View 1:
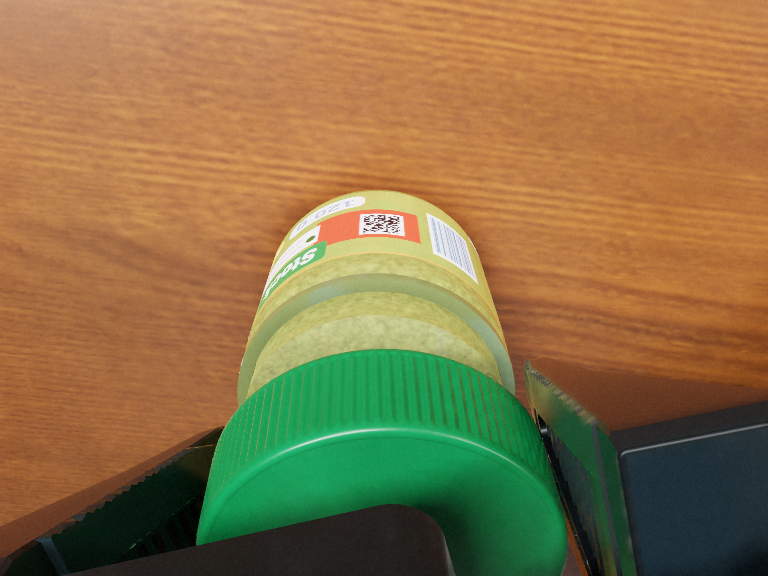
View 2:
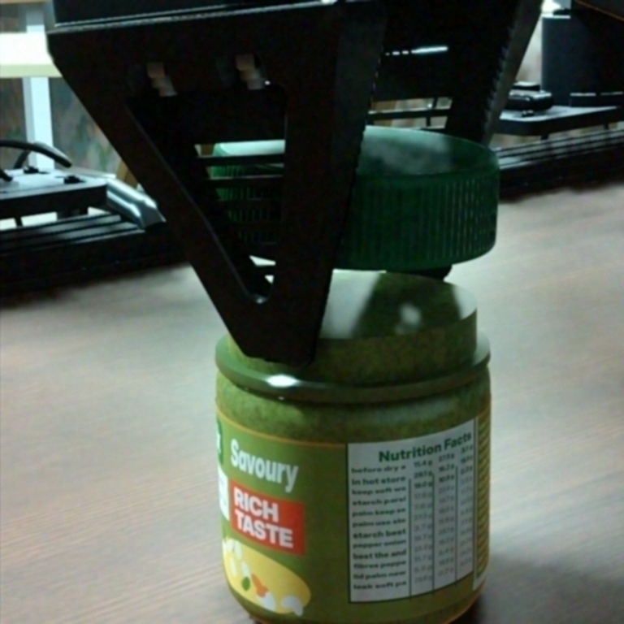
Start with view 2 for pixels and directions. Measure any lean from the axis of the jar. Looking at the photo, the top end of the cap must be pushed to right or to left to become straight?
left
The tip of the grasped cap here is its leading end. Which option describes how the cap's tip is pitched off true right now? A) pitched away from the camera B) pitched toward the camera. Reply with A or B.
A
